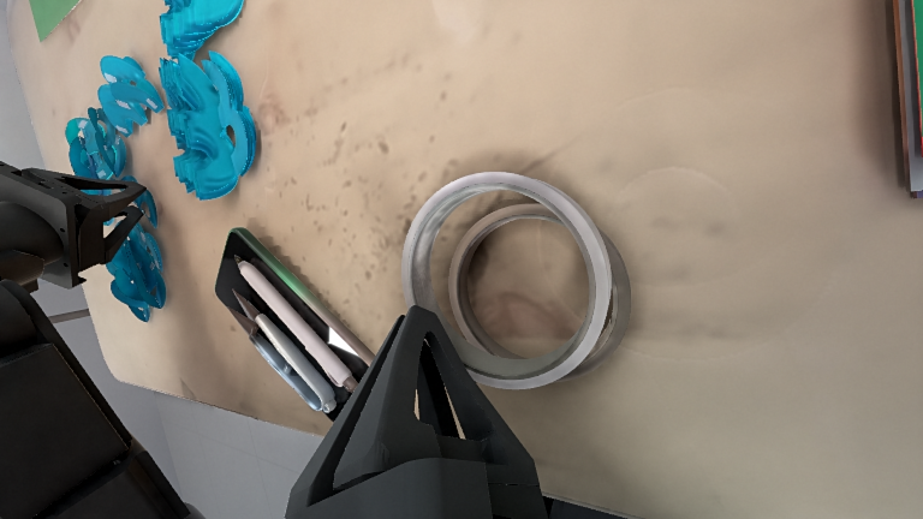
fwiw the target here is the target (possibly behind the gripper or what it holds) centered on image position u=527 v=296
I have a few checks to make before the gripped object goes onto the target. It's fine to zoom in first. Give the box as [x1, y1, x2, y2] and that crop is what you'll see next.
[340, 120, 710, 490]
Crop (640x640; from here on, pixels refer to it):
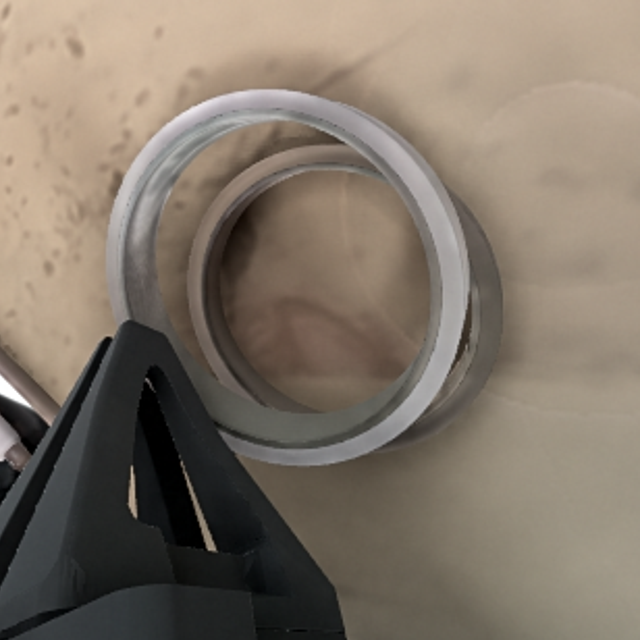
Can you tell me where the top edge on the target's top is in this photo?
(329, 143)
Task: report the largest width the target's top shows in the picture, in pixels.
330
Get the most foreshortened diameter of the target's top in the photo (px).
296
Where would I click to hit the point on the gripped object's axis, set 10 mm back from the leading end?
(265, 279)
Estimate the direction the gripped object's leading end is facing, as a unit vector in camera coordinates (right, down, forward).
[0.48, -0.15, 0.87]
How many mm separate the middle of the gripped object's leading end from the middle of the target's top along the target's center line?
5.8 mm
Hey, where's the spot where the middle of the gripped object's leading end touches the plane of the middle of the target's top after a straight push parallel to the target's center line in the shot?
(286, 267)
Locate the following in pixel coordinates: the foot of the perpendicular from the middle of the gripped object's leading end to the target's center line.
(316, 310)
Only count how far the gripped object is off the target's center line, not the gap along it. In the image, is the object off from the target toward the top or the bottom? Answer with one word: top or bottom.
top
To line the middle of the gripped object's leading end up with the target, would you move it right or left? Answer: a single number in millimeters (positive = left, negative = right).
-10.8
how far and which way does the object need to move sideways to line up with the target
10.8 mm right
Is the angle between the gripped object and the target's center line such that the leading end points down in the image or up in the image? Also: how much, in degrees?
1° down
